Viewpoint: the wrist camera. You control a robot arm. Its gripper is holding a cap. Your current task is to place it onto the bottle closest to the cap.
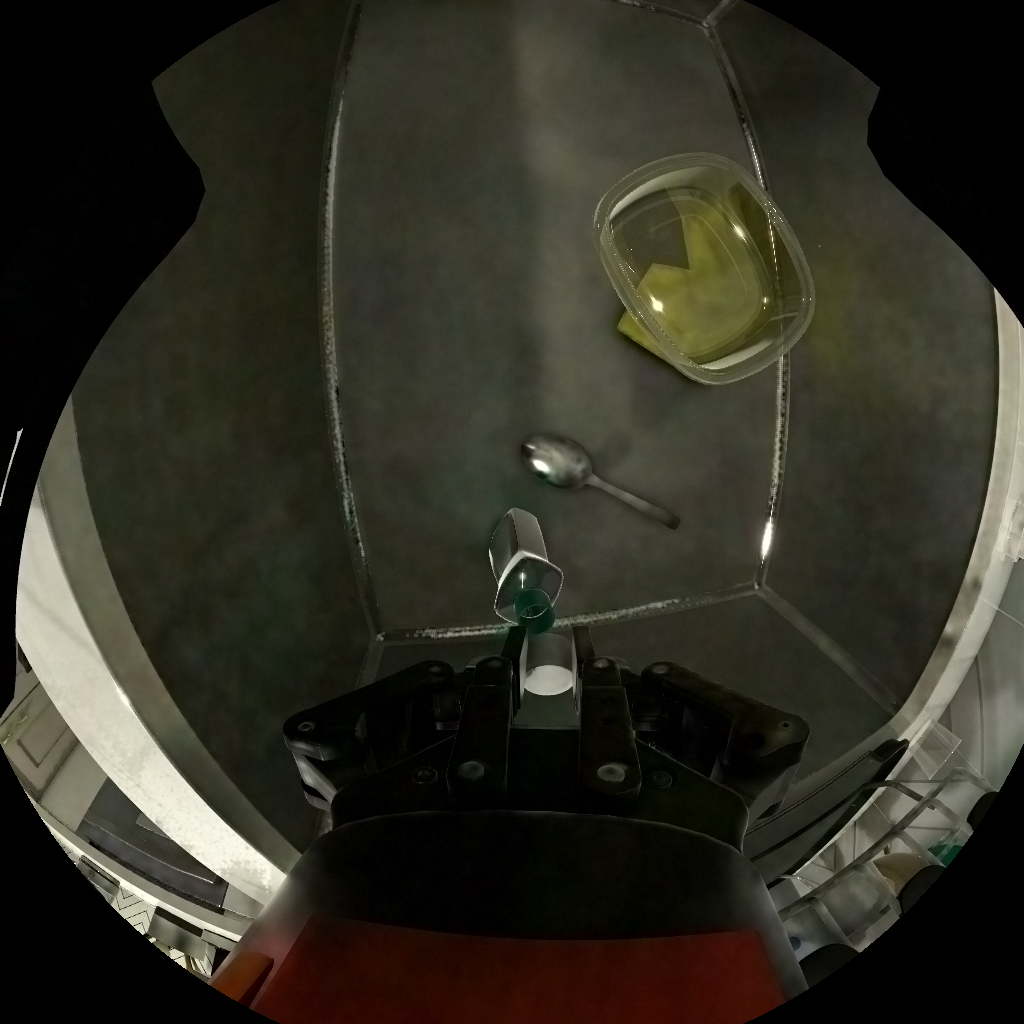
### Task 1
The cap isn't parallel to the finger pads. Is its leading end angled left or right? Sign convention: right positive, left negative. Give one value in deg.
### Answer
-2
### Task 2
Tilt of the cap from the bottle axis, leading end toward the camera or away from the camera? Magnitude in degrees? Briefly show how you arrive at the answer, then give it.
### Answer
Leading end at (547,650)
10 mm back along its center line: (547,667)
If it were straight, that would be at (551,663)
The difference has a component of 2.5 px away from the camera
At about 1.64 px/mm, that's 2.5 / 1.64 = 1.5 mm
Its rear end leans asin(1.5 / 10) = 9° that way, so its leading end points toward the camera
So: 9° toward
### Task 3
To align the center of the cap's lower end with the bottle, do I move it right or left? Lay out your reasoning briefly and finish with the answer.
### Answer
Leading end at (547,650), bottle at (536,620)
Gap along the axis ≈ 31.4 mm
Pushed straight on, it lands at (536,613)
Its miss has a component of 2.0 px right
Scale that way ≈ 1.9 px/mm
Offset = 2.0 / 1.9 = 1.1 mm
So: Left
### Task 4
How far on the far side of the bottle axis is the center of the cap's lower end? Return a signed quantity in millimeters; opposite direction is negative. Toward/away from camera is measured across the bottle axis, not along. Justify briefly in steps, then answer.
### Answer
Leading end at (547,650), bottle at (536,620)
Gap along the axis ≈ 31.4 mm
Pushed straight on, it lands at (536,613)
Its miss has a component of 6.5 px toward the camera
Scale that way ≈ 1.53 px/mm
Offset = 6.5 / 1.53 = 4.2 mm
So: -4.2
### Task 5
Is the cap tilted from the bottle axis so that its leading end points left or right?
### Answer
Right
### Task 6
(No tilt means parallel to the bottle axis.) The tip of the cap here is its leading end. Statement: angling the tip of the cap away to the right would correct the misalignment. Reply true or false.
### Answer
false
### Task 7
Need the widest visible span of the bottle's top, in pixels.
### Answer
38
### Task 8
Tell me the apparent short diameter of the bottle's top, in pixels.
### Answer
30
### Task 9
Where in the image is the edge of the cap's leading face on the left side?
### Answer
(522,653)
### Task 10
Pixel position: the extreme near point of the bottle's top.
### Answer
(531,604)
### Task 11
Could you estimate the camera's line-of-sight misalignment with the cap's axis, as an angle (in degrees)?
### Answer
50
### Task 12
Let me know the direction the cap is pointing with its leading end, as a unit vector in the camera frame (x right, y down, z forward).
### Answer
[0.04, -0.49, 0.87]
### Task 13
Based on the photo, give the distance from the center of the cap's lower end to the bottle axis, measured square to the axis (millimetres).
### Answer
4.4
